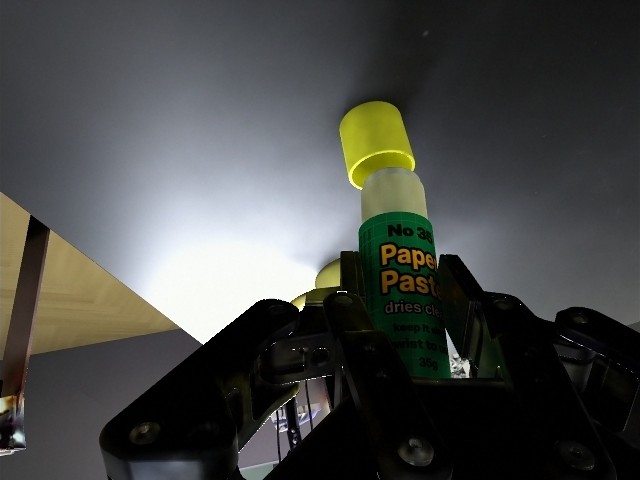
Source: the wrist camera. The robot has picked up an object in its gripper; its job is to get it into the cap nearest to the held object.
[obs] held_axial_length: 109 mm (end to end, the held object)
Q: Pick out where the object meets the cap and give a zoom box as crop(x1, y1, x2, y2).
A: crop(260, 70, 640, 450)
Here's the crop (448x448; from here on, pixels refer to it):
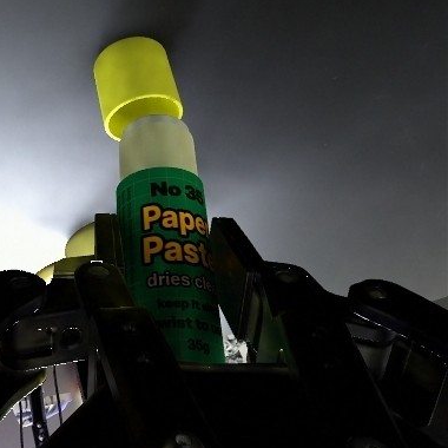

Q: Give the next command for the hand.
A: Swing the object's rear end 8° to the right and 6° further from the camera, pivoting on its leading end. Move the object 2.6 mm to the left and 2.7 mm further from the camera. Then push it straight in.
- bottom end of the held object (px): [154, 135]
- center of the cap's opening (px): [143, 120]
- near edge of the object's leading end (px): [150, 113]
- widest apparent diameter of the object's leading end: 68 px
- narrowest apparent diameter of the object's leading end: 41 px
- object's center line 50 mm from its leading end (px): [164, 258]
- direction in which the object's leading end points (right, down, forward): [0.03, -0.86, 0.52]
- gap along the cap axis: 9.6 mm
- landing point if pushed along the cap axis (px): [149, 114]
